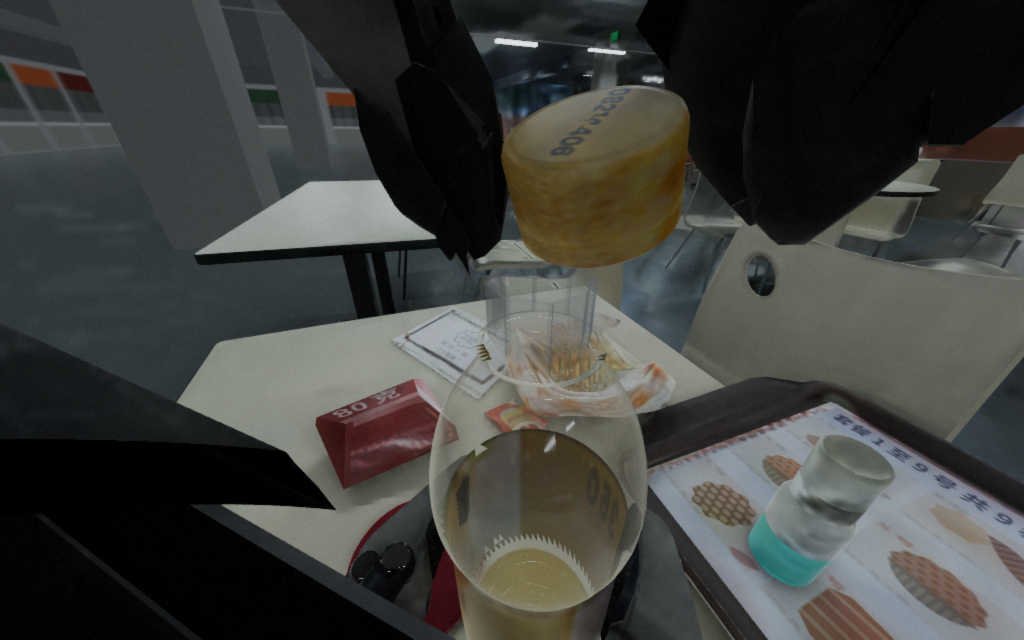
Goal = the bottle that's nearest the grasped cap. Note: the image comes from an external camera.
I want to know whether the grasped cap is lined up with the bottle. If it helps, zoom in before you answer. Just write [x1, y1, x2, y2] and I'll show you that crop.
[400, 90, 740, 430]
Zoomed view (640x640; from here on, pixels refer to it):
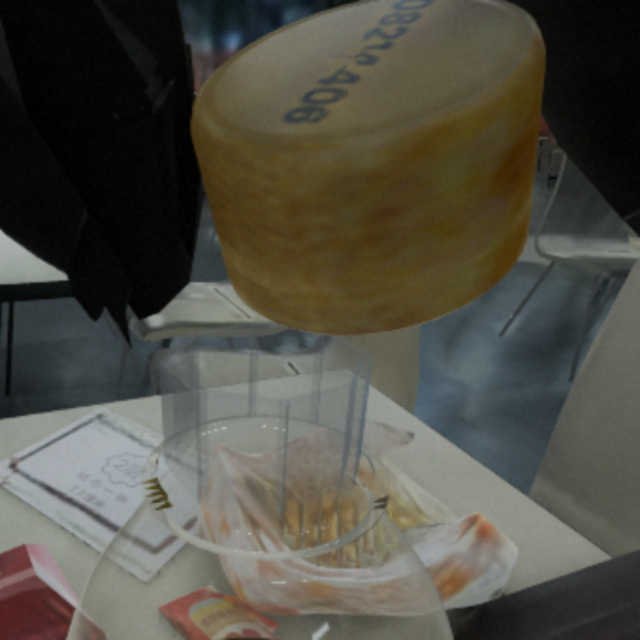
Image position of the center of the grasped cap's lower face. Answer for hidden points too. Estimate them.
(368,239)
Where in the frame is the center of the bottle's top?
(266,356)
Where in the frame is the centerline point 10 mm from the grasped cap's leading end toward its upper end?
(359,144)
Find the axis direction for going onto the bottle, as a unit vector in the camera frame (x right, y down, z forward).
[0.00, 0.87, 0.50]
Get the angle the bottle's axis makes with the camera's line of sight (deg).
67
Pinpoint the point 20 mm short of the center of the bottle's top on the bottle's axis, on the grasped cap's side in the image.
(275,161)
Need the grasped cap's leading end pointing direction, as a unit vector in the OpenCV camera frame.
[0.26, 0.63, 0.73]
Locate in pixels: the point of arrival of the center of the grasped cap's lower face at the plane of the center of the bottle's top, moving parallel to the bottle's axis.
(354,354)
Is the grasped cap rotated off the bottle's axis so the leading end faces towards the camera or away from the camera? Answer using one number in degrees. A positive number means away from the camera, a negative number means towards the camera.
22
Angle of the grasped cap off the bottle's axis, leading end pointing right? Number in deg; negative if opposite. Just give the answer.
11
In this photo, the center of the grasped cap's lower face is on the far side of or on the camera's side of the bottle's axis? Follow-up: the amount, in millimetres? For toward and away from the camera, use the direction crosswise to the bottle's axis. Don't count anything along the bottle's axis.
2 mm to the far side
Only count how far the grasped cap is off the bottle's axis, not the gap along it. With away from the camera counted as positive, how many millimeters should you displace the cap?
-2 mm
